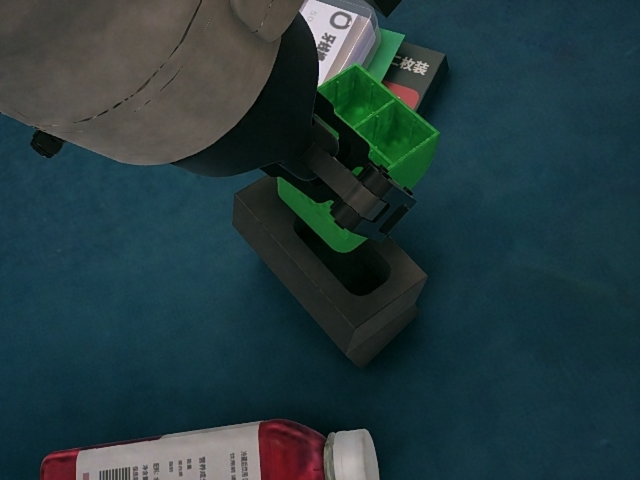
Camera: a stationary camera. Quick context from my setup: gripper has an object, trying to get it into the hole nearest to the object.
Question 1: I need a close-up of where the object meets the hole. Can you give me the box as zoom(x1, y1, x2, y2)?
zoom(200, 70, 490, 360)
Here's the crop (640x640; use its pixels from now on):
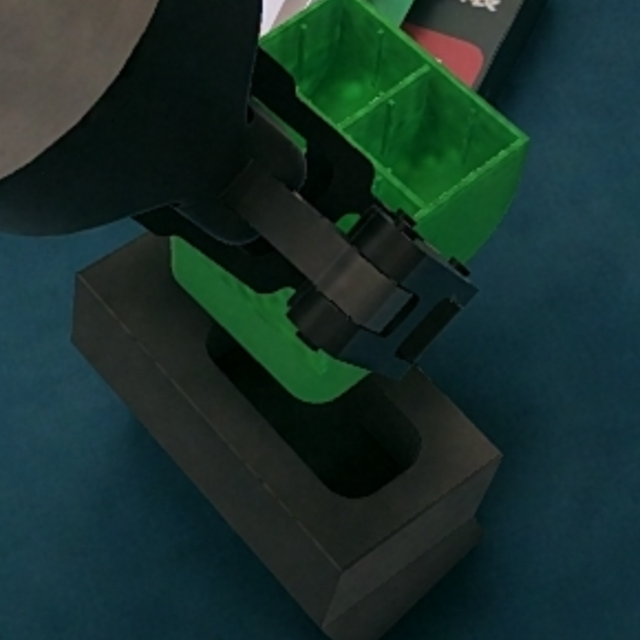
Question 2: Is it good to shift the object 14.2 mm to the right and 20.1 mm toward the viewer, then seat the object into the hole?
Not yet. Tilt the object's back end 5.2° to the right, pivoting on its leading end. Then make that move, and guide it straight in.
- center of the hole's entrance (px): (312, 392)
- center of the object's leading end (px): (275, 307)
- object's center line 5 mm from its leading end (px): (276, 296)
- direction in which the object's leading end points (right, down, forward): [-0.03, 0.51, 0.86]
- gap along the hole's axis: 2.5 mm
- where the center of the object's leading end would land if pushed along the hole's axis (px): (274, 313)
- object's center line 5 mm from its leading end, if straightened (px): (278, 296)
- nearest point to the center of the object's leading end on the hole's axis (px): (314, 387)
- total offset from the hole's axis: 24.6 mm
